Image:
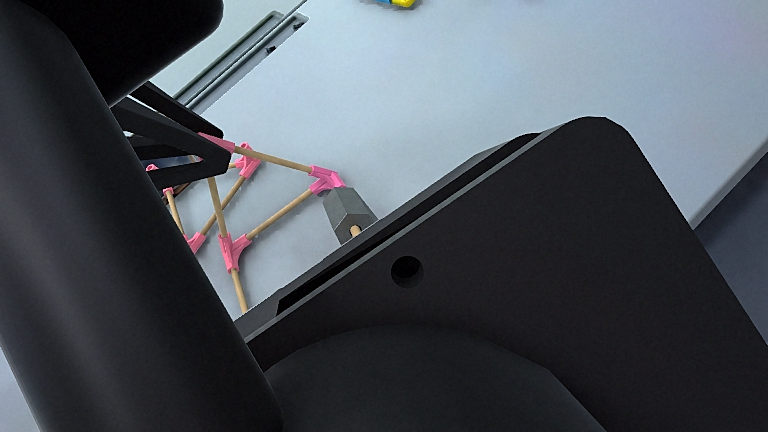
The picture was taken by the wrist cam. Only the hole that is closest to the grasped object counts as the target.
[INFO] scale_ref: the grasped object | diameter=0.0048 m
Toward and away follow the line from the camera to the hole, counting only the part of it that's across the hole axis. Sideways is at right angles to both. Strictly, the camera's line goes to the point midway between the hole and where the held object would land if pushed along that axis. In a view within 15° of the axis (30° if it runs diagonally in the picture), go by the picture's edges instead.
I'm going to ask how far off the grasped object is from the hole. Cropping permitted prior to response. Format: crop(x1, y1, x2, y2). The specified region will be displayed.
crop(300, 170, 400, 270)
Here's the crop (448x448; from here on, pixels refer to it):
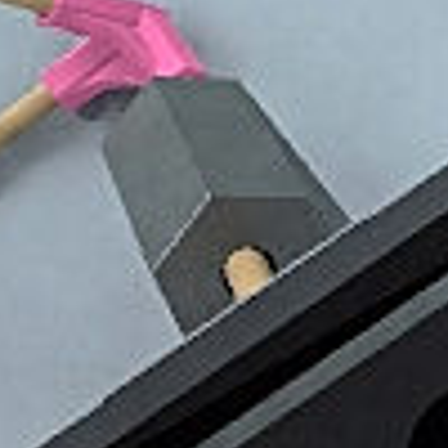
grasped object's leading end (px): [244, 264]
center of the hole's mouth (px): [249, 273]
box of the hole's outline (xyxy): [220, 247, 277, 299]
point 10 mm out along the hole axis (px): [270, 315]
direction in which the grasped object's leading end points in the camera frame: [-0.31, -0.49, 0.82]
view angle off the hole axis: 31°
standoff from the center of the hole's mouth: 2.5 mm
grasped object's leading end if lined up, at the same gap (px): [254, 283]
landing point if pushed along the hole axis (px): [239, 254]
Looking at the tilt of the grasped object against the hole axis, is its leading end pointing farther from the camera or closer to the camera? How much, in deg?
Unclear from this view: probably between 23° closer and 25° farther. A closer look or another angle would help.
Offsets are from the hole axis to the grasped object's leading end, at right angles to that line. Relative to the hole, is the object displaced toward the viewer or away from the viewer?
Toward the viewer
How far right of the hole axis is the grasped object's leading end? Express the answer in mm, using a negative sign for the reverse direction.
0.0
